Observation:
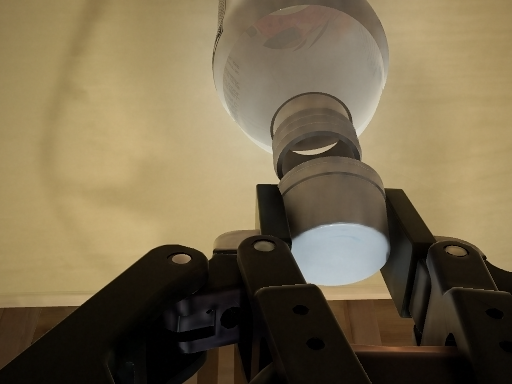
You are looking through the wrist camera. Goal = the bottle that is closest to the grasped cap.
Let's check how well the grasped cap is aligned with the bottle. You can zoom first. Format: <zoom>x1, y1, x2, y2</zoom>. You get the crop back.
<zoom>250, 80, 440, 270</zoom>
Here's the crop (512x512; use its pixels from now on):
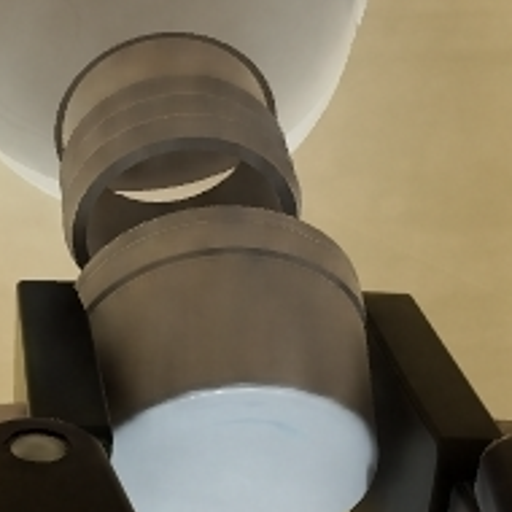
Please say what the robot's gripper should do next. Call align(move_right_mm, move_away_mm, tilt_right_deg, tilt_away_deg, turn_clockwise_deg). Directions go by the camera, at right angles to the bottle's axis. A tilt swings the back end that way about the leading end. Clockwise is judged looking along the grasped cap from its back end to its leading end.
align(-1.3, -8.9, 3, -7, 0)
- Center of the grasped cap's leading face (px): [212, 310]
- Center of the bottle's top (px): [184, 232]
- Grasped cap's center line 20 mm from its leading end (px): [230, 452]
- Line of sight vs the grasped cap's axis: 48 degrees
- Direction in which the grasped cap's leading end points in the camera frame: [-0.01, -0.73, 0.68]
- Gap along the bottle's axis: 4 mm
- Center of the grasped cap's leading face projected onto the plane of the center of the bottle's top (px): [208, 290]
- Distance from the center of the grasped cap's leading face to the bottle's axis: 9 mm
